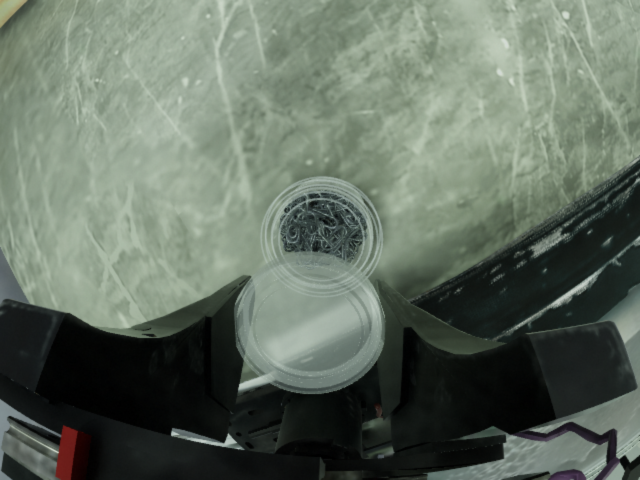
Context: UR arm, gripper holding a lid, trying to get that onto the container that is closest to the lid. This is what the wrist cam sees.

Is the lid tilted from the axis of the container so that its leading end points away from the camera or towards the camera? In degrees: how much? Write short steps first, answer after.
If it were straight, the lid would be seen about 31° from end-on
It's seen about 27° from end-on
Its rear end leans 31 - 27 = 4° towards the camera, so its leading end points away from the camera
Final answer: 4° away
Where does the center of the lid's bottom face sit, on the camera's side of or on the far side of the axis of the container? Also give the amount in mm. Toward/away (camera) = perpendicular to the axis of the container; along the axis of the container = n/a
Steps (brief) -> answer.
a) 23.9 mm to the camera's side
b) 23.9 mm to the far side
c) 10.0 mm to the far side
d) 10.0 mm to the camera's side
Leading end at [309, 320], container at [321, 241]
Gap along the axis ≈ 32.9 mm
Pushed straight on, it lands at [315, 287]
Its miss has a component of 45.9 px away from the camera
Scale that way ≈ 1.92 px/mm
Offset = 45.9 / 1.92 = 23.9 mm
Final answer: b
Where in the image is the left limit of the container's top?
[270, 232]
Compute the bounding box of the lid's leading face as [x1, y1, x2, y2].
[239, 251, 381, 377]
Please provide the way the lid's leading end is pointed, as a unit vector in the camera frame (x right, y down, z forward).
[0.04, -0.21, 0.98]
